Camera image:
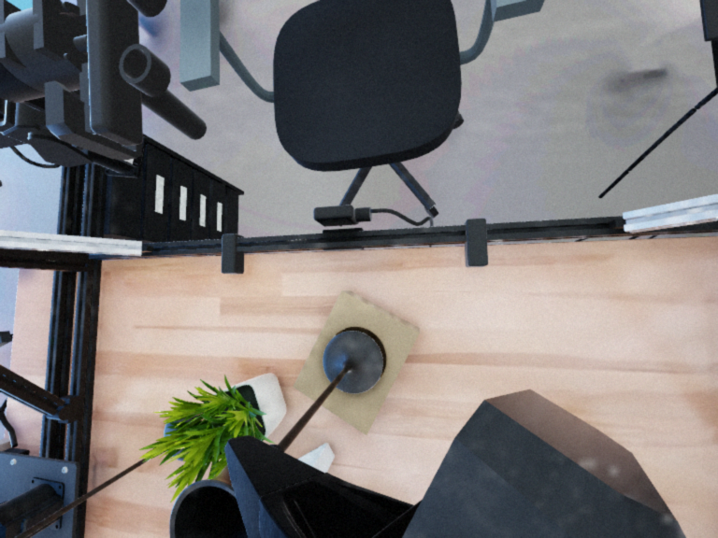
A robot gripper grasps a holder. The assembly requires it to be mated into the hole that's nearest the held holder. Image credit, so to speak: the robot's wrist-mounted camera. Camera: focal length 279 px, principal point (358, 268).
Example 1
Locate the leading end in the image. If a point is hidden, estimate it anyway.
(352, 361)
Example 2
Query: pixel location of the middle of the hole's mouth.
(355, 357)
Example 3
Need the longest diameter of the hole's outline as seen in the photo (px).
63 px
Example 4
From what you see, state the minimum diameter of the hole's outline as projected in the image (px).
59 px
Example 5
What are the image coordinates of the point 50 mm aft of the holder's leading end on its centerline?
(342, 374)
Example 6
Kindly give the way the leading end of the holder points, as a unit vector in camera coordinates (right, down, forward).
[0.18, 0.07, 0.98]
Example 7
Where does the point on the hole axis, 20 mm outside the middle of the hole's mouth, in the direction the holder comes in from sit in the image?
(351, 362)
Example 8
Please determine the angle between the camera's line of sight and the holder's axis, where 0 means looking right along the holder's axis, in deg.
18 degrees
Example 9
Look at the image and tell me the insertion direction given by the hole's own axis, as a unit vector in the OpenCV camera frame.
[0.20, 0.08, 0.98]
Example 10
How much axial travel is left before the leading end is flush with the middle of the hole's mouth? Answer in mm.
Unclear from this far: probably 0 to 7 mm. A closer look would help.
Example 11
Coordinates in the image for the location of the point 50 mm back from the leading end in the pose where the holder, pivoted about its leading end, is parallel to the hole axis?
(341, 373)
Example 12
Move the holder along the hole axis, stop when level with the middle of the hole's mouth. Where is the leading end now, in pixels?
(353, 361)
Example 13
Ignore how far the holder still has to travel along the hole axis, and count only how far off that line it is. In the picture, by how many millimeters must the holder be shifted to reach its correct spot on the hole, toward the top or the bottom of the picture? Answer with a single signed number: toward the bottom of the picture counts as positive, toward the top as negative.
-4 mm
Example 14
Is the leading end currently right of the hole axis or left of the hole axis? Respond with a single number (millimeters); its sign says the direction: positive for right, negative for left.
-3
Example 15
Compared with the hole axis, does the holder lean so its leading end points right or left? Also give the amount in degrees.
left, 1 degree
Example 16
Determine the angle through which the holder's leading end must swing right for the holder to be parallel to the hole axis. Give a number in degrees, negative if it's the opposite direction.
1
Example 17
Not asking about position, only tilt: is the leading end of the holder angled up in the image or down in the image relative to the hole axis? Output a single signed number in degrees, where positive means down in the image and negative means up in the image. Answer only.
0
